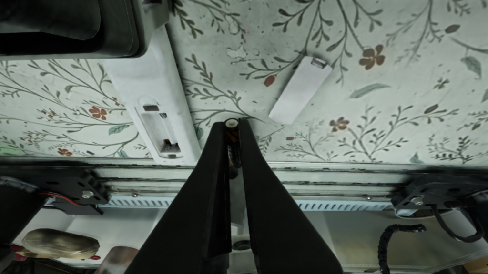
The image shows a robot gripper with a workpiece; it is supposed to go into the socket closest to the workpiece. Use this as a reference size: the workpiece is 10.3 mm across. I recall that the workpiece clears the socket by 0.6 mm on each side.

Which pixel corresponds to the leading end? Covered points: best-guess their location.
(236, 163)

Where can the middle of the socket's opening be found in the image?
(231, 172)

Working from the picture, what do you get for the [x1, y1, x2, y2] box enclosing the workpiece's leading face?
[230, 158, 243, 169]

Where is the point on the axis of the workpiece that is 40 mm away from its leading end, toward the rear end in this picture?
(232, 127)

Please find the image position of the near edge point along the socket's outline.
(232, 179)

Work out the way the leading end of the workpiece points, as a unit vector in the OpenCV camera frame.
[0.04, 0.67, 0.74]

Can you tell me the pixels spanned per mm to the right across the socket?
1.2

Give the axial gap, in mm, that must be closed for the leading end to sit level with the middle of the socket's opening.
9 mm

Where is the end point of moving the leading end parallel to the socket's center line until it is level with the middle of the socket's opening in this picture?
(237, 168)

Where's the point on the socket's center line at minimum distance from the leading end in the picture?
(230, 168)

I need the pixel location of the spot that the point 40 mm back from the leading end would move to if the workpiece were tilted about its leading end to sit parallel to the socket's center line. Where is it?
(232, 134)

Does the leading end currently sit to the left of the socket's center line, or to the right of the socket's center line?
right

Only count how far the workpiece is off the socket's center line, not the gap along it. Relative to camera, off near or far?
Far

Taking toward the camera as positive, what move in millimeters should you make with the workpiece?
2 mm

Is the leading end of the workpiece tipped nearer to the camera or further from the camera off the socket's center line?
nearer

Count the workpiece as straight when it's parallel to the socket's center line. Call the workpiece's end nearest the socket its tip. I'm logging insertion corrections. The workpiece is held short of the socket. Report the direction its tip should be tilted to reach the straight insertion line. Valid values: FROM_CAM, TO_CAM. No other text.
FROM_CAM
